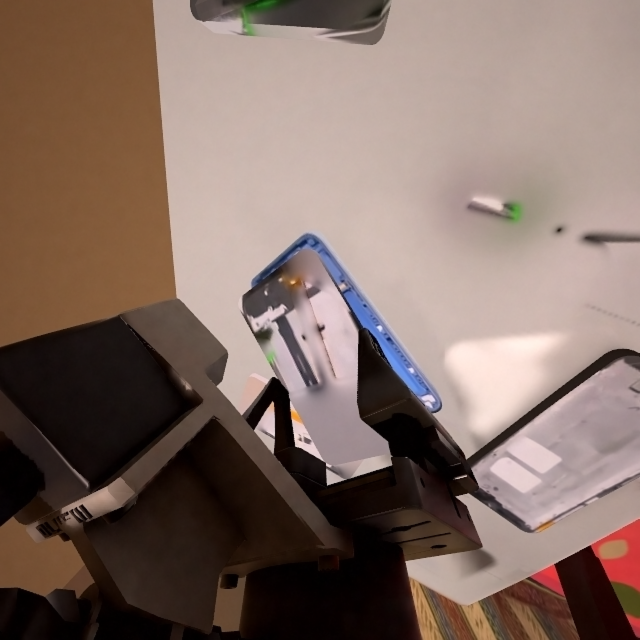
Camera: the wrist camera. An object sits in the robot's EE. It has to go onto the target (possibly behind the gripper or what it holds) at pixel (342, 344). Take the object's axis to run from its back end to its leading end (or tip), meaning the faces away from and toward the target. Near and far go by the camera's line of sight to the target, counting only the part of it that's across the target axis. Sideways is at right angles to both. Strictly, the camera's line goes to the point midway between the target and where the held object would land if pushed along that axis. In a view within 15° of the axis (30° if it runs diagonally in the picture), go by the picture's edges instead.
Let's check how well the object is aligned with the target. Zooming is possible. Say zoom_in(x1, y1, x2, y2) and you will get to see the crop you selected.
zoom_in(210, 140, 550, 480)
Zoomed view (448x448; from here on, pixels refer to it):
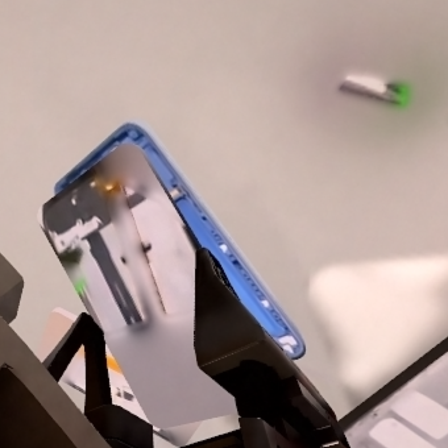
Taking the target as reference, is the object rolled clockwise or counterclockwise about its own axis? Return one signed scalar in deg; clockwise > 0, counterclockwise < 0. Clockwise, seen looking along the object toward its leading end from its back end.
3
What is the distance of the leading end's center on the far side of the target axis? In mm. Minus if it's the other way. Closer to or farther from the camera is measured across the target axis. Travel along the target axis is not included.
-1.4
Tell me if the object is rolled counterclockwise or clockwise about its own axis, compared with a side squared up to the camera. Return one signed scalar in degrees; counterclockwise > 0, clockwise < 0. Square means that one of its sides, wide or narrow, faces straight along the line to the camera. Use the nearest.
-19
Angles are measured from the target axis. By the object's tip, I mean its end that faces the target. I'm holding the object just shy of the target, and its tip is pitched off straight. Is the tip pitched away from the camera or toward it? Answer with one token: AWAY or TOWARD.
AWAY
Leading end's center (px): [151, 295]
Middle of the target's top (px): [174, 269]
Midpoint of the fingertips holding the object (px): [144, 290]
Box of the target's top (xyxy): [48, 110, 313, 385]
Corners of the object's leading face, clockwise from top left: [34, 213], [136, 137], [287, 388], [163, 430]
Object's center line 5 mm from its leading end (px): [148, 298]
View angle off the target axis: 34°
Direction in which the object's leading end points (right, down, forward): [0.31, -0.17, 0.93]
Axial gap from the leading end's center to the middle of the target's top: 35.0 mm
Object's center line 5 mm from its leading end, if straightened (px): [148, 300]
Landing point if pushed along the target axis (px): [170, 264]
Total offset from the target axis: 4.3 mm
